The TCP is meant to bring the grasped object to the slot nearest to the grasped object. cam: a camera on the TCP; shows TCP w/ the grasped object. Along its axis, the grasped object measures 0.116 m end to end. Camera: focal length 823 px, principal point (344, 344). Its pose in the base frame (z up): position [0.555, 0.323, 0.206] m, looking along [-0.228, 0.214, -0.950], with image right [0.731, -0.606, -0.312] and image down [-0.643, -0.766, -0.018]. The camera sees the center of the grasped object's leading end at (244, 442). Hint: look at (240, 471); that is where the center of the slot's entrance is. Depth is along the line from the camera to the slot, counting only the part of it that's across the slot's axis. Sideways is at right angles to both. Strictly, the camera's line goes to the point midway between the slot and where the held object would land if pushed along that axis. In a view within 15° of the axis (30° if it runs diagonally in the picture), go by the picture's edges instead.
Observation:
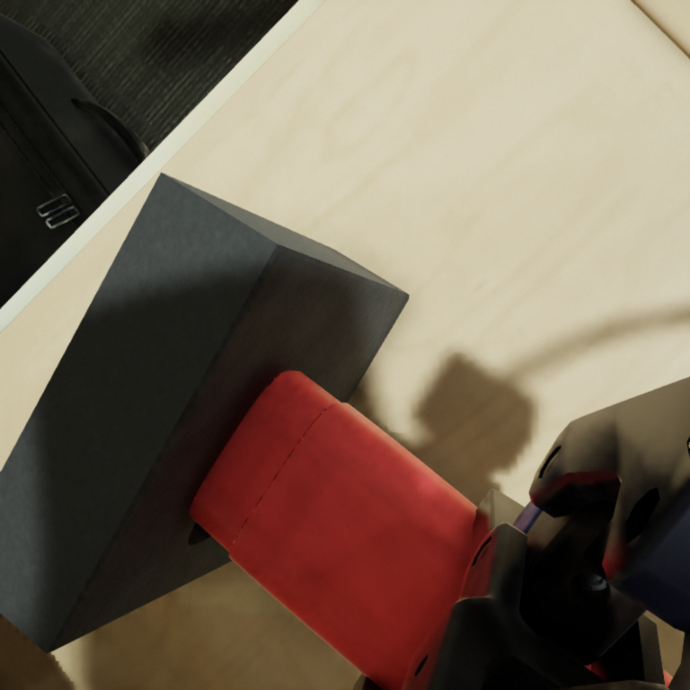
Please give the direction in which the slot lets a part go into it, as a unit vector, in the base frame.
[-0.32, 0.95, 0.00]
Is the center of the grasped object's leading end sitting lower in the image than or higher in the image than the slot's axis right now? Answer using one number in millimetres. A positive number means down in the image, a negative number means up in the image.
-5.9
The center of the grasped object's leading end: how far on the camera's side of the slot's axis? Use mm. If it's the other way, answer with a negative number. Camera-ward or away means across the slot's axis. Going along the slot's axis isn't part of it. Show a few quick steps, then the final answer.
Leading end at (244, 442), slot at (240, 471)
Gap along the axis ≈ 2.6 mm
Pushed straight in, it lands at (235, 436)
Its miss has a component of 23.9 px closer to the camera
Scale that way ≈ 1.3 px/mm
Offset = 23.9 / 1.3 = 18.4 mm
So: 18.4
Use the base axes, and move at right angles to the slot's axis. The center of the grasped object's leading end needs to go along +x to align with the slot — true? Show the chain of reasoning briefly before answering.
Move down in the image ≈ 5.9 mm, along [-0.89, -0.30, 0.34]
Move farther from the camera ≈ 18.4 mm, along [-0.32, -0.11, -0.94]
x: 5.9 × -0.89 + 18.4 × -0.32 = -11.1 mm
So: No
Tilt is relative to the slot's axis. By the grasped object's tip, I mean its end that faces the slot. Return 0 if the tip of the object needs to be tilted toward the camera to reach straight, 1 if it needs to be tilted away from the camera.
0
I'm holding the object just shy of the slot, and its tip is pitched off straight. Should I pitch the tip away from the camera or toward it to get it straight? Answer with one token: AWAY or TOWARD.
TOWARD
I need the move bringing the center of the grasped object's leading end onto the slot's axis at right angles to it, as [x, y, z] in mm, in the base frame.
[-11.1, -3.8, -15.4]
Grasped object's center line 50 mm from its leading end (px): (419, 589)
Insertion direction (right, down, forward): [-0.81, -0.52, 0.28]
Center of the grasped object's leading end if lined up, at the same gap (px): (248, 477)
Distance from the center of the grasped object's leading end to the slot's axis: 19.4 mm
